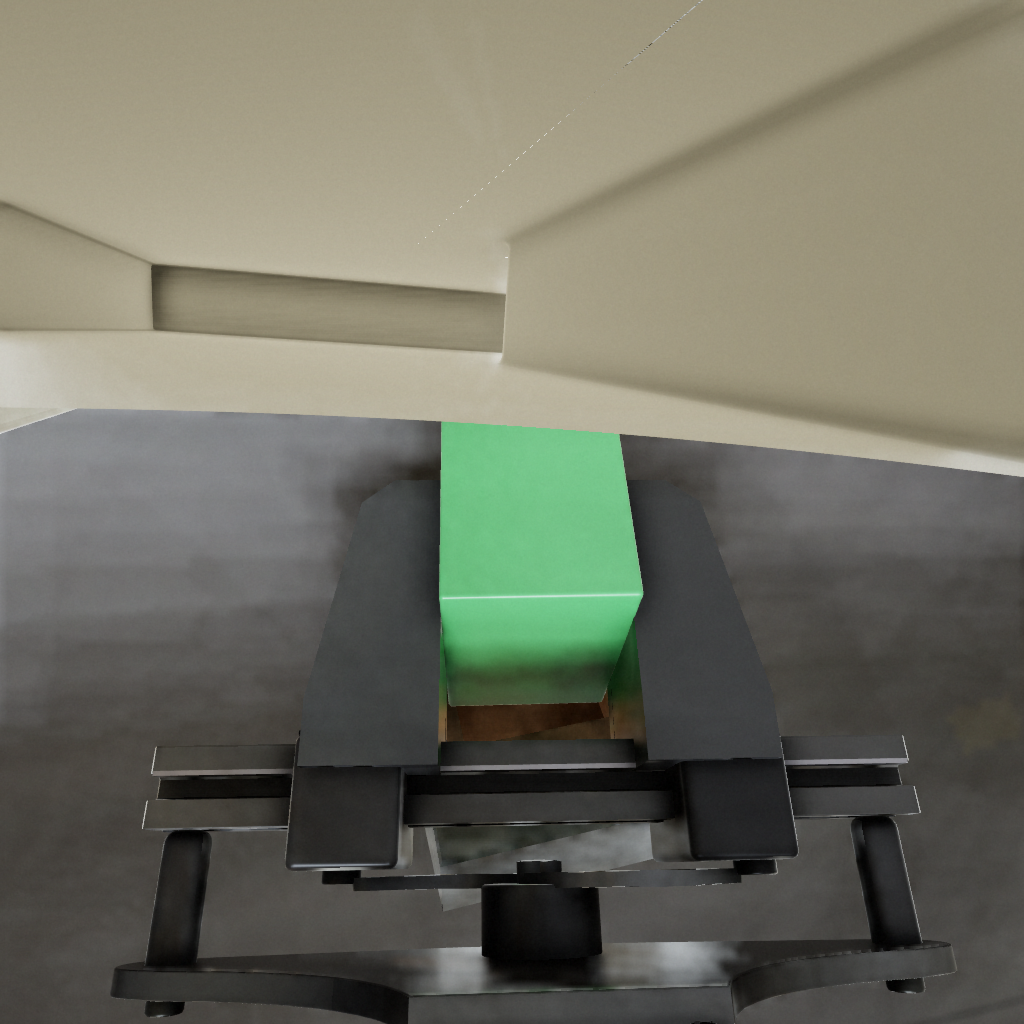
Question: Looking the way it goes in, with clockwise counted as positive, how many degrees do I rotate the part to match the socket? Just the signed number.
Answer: -11
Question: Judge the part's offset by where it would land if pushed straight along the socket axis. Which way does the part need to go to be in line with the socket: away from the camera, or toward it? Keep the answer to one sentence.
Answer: It needs to go away from the camera.
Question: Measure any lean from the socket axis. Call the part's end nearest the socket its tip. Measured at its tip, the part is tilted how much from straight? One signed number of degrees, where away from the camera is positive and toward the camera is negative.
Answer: +8°
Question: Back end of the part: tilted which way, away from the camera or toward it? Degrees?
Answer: Toward the camera, 8°
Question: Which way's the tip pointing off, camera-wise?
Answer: Away from the camera.
